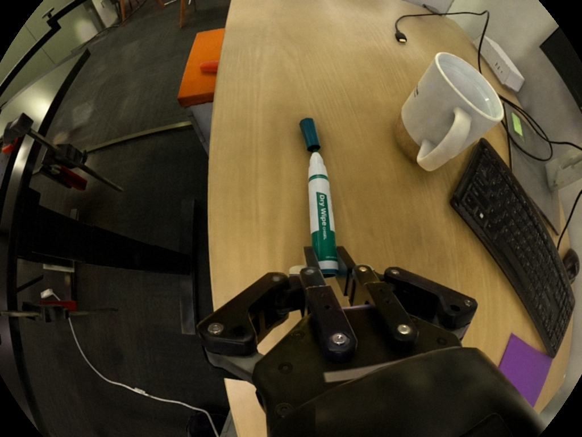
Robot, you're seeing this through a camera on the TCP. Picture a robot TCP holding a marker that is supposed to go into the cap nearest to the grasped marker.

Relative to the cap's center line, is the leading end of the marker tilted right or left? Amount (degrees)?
Right, 6°

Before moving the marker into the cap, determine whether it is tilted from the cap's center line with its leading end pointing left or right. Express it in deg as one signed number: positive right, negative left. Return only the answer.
6

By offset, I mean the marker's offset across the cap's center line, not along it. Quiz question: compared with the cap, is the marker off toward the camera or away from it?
Toward it

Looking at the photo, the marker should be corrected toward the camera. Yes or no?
No

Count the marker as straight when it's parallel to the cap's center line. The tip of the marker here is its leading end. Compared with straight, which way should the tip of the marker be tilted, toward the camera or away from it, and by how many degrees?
Toward the camera, 13°

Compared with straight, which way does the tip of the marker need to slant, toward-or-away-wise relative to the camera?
Toward the camera
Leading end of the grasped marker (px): [314, 149]
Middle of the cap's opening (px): [313, 148]
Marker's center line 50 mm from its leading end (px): [319, 192]
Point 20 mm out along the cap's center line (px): [318, 165]
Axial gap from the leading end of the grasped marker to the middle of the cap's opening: 7 mm
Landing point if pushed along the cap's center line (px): [313, 143]
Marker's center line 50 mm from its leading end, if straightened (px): [326, 197]
